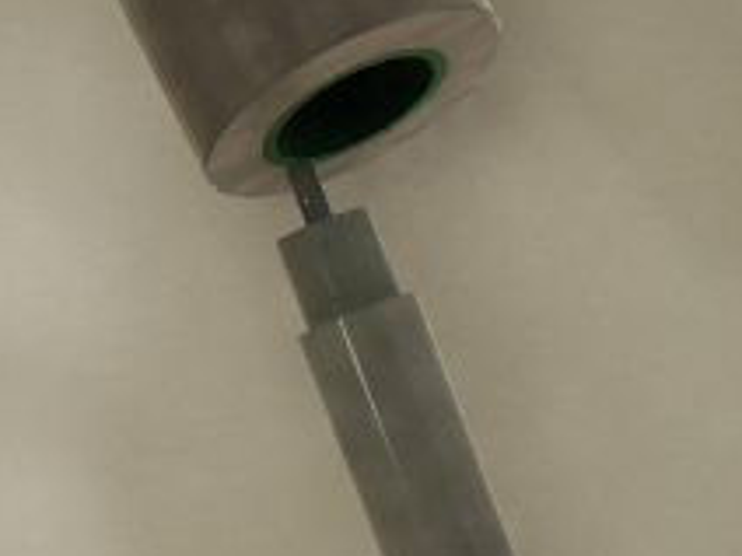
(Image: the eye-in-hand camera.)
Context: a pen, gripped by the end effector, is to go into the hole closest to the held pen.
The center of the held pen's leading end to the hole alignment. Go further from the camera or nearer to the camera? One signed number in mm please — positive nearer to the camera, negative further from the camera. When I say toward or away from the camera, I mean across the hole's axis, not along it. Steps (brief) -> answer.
Leading end at x=295, y=159, hole at x=355, y=109
Gap along the axis ≈ 2.6 mm
Pushed straight in, it lands at x=283, y=135
Its miss has a component of 10.6 px nearer to the camera
Scale that way ≈ 3.94 px/mm
Offset = 10.6 / 3.94 = 2.7 mm
Final answer: -2.7
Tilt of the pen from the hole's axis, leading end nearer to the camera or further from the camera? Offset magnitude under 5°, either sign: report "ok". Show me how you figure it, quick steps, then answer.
If it were straight, the pen would be seen about 69° from end-on
It's seen about 81° from end-on
Its back end leans 81 - 69 = 12° further from the camera, so its leading end points nearer to the camera
Final answer: nearer
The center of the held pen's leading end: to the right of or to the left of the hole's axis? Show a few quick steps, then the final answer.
Leading end at x=295, y=159, hole at x=355, y=109
Gap along the axis ≈ 2.6 mm
Pushed straight in, it lands at x=283, y=135
Its miss has a component of 75.6 px to the left
Scale that way ≈ 10.76 px/mm
Offset = 75.6 / 10.76 = 7.0 mm
Final answer: left
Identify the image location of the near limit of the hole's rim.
x=341, y=78
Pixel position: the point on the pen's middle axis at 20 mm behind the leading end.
x=374, y=362
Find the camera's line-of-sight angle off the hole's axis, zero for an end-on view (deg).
69
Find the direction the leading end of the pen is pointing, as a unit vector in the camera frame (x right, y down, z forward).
[-0.36, -0.93, 0.07]
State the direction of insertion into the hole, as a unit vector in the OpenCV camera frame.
[-0.44, -0.86, 0.27]
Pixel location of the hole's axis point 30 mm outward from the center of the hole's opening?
x=505, y=388
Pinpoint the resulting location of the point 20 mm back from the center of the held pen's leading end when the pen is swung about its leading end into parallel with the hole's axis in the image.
x=393, y=347
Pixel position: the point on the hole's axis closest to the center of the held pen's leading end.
x=367, y=132
